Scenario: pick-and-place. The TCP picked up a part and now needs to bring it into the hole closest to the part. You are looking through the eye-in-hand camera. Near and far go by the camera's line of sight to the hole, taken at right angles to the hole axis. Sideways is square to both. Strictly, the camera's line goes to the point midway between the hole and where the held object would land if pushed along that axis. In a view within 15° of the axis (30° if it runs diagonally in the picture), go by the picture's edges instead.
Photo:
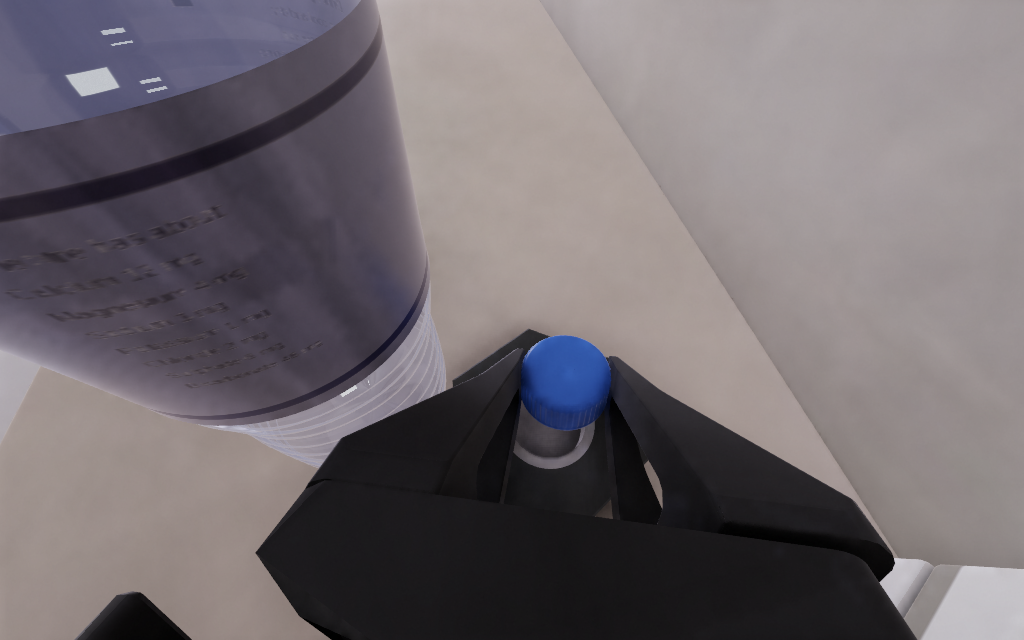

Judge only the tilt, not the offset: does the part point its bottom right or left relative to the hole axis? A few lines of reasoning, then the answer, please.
Bottom at (563, 389)
10 mm back along its center line: (565, 374)
If it were straight, that would be at (569, 378)
The difference has a component of 5.5 px left
At about 3.19 px/mm, that's 5.5 / 3.19 = 1.7 mm
Its tail end leans asin(1.7 / 10) = 10° that way, so its bottom points right
So: right
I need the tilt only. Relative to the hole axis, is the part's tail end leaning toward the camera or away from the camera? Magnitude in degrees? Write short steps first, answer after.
Bottom at (563, 389)
10 mm back along its center line: (565, 374)
If it were straight, that would be at (569, 378)
The difference has a component of 1.5 px away from the camera
At about 2.8 px/mm, that's 1.5 / 2.8 = 0.5 mm
Its tail end leans asin(0.5 / 10) = 3° that way, so its bottom points toward the camera
So: away, 3 deg
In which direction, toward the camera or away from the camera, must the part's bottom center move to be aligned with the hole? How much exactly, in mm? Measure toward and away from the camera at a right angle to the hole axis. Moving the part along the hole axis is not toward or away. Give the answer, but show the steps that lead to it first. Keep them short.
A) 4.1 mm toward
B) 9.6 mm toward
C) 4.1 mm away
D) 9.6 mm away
Bottom at (563, 389), hole at (547, 417)
Gap along the axis ≈ 22.0 mm
Pushed straight in, it lands at (552, 409)
Its miss has a component of 10.0 px away from the camera
Scale that way ≈ 2.43 px/mm
Offset = 10.0 / 2.43 = 4.1 mm
So: A
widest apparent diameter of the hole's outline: 80 px
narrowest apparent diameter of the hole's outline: 74 px
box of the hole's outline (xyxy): [509, 381, 585, 458]
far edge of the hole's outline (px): (564, 386)
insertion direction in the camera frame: [-0.07, 0.52, 0.85]
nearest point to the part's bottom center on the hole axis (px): (557, 398)
